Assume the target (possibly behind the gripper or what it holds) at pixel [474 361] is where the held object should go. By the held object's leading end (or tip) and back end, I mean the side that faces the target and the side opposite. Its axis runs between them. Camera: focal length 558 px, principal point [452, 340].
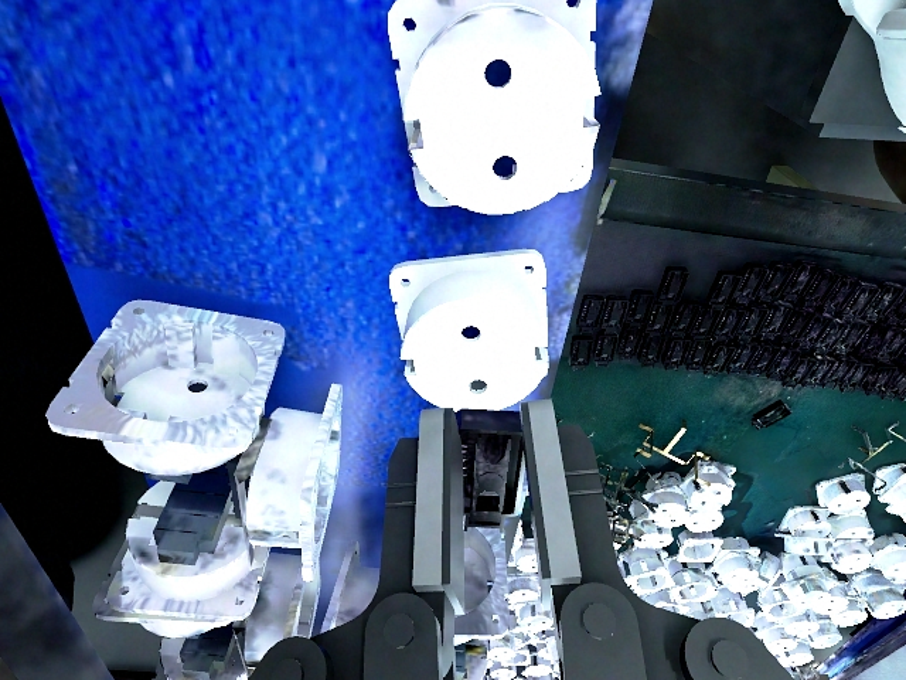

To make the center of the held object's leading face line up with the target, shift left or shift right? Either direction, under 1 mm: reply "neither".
left
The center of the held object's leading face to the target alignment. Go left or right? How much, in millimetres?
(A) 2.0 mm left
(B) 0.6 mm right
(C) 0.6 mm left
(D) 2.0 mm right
A
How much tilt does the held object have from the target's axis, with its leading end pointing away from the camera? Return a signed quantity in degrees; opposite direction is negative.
5
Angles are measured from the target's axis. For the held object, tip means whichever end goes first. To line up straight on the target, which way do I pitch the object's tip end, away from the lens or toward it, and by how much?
Toward the lens, 5°
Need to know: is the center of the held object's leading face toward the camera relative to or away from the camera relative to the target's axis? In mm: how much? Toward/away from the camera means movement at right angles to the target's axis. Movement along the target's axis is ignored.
away, 11.6 mm
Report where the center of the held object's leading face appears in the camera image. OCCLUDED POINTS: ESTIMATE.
[486, 460]
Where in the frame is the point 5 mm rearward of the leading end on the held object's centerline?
[486, 475]
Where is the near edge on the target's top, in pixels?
[471, 298]
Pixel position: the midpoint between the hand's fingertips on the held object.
[490, 452]
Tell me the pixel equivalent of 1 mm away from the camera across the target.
2.8
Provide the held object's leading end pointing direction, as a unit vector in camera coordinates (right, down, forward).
[0.04, -0.54, 0.84]
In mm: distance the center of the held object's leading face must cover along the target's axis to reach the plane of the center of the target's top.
25.9 mm
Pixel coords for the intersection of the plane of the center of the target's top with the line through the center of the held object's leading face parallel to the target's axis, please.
[482, 391]
